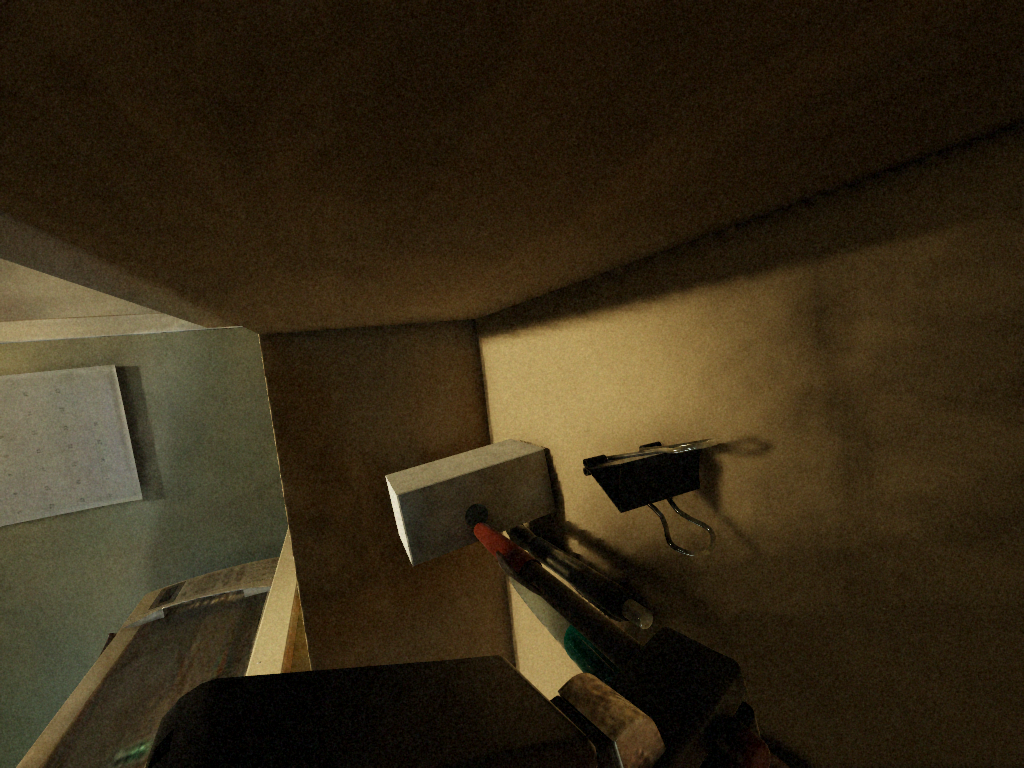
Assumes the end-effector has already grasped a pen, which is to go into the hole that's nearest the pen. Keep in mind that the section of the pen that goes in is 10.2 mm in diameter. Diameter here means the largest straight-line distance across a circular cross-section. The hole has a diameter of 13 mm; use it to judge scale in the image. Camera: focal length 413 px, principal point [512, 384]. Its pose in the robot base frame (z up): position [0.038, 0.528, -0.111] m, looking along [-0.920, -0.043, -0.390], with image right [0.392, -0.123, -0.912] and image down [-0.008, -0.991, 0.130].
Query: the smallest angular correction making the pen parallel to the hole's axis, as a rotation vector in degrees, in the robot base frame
[0, -3, 1]
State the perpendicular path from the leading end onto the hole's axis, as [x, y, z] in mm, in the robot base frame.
[0.0, 6.0, -0.2]
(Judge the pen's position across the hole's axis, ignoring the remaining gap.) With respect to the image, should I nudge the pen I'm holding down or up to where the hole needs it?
up
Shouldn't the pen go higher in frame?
Yes
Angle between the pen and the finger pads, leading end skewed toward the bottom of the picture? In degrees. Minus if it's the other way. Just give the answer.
0
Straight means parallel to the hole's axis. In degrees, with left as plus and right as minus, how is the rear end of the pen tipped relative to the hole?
-3°
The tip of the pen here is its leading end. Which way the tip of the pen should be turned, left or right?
It should be turned to the right.
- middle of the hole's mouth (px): [476, 515]
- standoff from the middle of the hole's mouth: 4.0 mm
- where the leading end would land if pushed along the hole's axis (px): [477, 527]
